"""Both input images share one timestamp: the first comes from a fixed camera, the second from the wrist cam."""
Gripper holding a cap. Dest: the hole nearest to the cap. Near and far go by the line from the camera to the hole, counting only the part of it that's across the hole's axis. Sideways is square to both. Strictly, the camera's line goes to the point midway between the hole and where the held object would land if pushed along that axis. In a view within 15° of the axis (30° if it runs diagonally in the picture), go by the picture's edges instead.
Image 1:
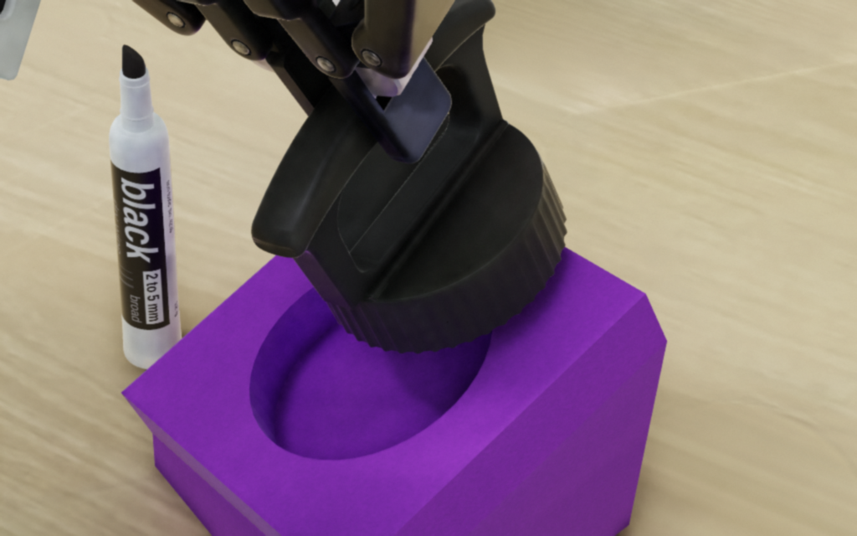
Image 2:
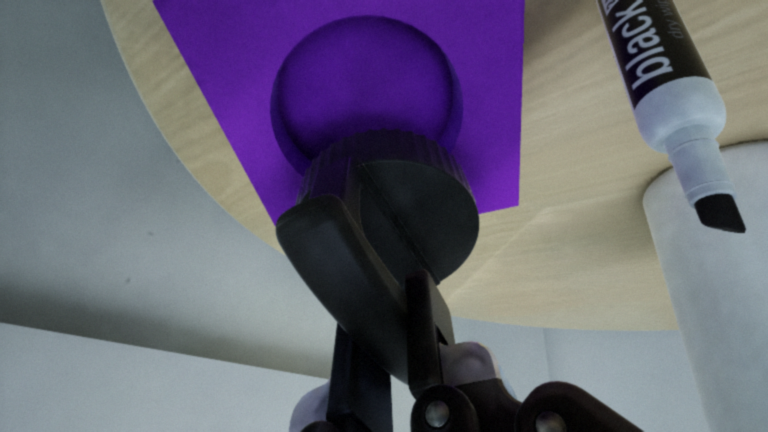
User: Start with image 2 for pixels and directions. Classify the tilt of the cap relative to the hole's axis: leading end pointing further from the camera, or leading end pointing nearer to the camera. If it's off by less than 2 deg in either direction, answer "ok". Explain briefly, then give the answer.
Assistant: If it were straight, the cap would be seen about 37° from end-on
It's seen about 38° from end-on
Its tail end leans 38 - 37 = 1° further from the camera, so its leading end points nearer to the camera
So: ok

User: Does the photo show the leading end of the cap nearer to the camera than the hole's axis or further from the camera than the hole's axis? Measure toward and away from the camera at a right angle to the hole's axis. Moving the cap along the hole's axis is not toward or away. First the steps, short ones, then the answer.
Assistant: Image 2: leading end at [383, 204], hole at [368, 122]
Image 1: leading end at [445, 255], hole at [368, 352]
Let g be the gap along the axis, d the offset away from image 2's camera, and s the offset to the right in image 2
s ≈ 2.3 mm
In image 2 it looks 33.1 mm out along the axis: 0.4 g + 0.92 d - 0.02 s = 33.1
In image 1 it looks 11.5 mm out along the axis: 0.73 g + 0.1 d + 0.67 s = 11.5
Solving: g = 9.3 mm, d = 32.0 mm
So: Further

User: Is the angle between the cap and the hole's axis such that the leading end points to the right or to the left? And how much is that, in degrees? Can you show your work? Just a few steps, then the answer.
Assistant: Leading end at [383, 204]
50 mm back along its center line: [392, 306]
If it were straight, that would be at [396, 303]
The difference has a component of 4.1 px to the left
At about 3.31 px/mm, that's 4.1 / 3.31 = 1.2 mm
Its tail end leans asin(1.2 / 50) = 1° that way, so its leading end points to the right
So: 1 deg right
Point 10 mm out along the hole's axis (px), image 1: [354, 329]
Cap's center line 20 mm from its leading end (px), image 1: [420, 205]
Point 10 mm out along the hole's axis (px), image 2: [369, 134]
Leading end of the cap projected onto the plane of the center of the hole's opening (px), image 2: [382, 192]
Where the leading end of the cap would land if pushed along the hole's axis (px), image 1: [457, 277]
